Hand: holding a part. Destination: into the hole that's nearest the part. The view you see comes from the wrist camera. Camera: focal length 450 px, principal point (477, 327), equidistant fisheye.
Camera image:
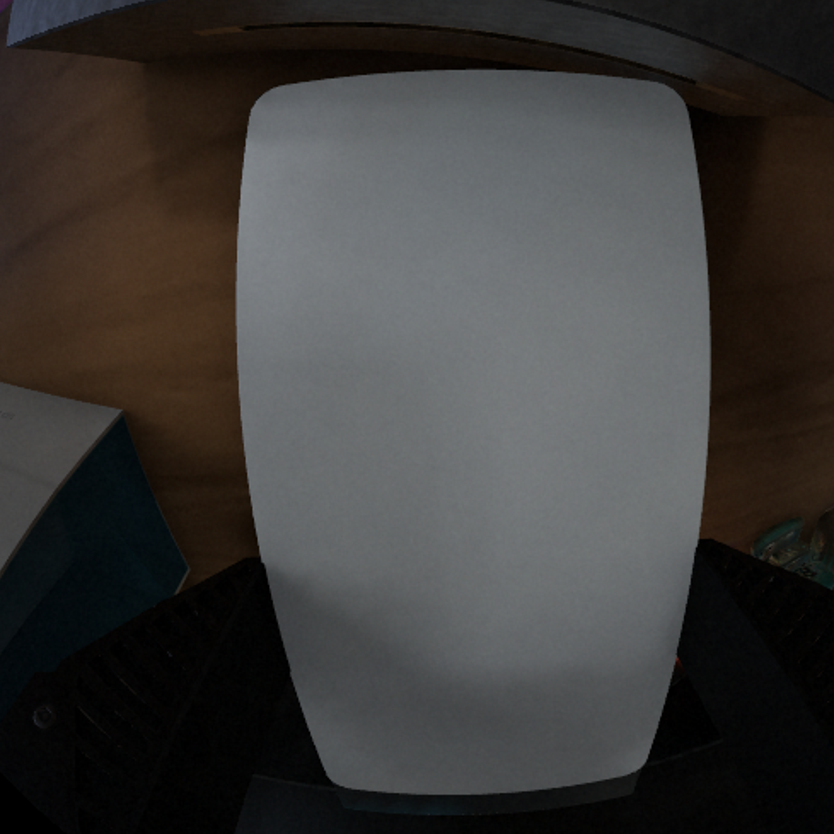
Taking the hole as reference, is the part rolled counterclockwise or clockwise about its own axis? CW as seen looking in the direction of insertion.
Counterclockwise
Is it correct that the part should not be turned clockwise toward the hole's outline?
No
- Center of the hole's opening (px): (473, 32)
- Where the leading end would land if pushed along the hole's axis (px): (474, 42)
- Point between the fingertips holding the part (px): (480, 578)
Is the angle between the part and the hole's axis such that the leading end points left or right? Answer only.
Left
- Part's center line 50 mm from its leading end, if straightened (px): (439, 330)
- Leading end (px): (470, 72)
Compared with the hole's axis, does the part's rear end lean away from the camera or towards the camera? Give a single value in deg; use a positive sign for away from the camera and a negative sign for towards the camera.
-23
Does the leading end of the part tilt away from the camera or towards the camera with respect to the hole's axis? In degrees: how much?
Away, 23 deg
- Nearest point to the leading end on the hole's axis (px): (469, 65)
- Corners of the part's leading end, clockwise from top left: (267, 86), (669, 82), (663, 89), (272, 93)
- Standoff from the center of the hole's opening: 6 mm
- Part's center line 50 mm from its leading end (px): (477, 358)
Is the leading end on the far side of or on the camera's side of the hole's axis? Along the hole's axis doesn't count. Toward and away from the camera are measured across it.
Far side
